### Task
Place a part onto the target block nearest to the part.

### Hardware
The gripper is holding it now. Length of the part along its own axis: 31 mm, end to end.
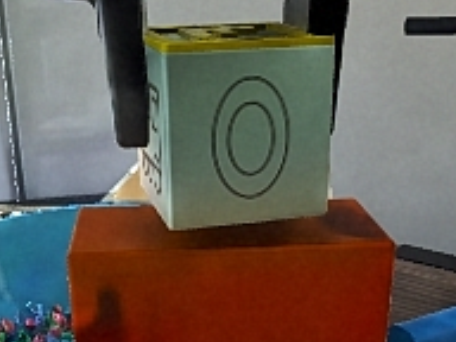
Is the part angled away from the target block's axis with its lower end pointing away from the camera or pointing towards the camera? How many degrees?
1° away
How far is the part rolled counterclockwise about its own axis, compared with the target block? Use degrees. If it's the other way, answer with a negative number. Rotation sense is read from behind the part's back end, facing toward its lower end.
9
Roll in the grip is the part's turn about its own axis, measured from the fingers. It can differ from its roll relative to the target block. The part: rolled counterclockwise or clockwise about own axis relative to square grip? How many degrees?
11° counterclockwise
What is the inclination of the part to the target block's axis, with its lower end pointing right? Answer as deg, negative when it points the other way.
1
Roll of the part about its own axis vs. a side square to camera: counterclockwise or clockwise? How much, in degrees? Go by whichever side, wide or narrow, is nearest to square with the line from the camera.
15° counterclockwise
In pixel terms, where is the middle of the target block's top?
x=226, y=222
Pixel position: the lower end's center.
x=227, y=200
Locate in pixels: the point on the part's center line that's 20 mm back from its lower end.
x=226, y=94
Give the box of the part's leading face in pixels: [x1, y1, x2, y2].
[139, 174, 328, 233]
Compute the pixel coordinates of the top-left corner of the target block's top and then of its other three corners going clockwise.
x=77, y=205, x=356, y=196, x=398, y=242, x=64, y=254
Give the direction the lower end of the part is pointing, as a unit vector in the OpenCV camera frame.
[0.02, 0.92, 0.40]
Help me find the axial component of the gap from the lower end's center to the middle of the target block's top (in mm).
4.4
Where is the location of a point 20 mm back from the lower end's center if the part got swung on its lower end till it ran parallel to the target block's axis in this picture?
x=227, y=94
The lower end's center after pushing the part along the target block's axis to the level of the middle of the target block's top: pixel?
x=227, y=222
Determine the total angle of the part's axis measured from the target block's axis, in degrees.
1
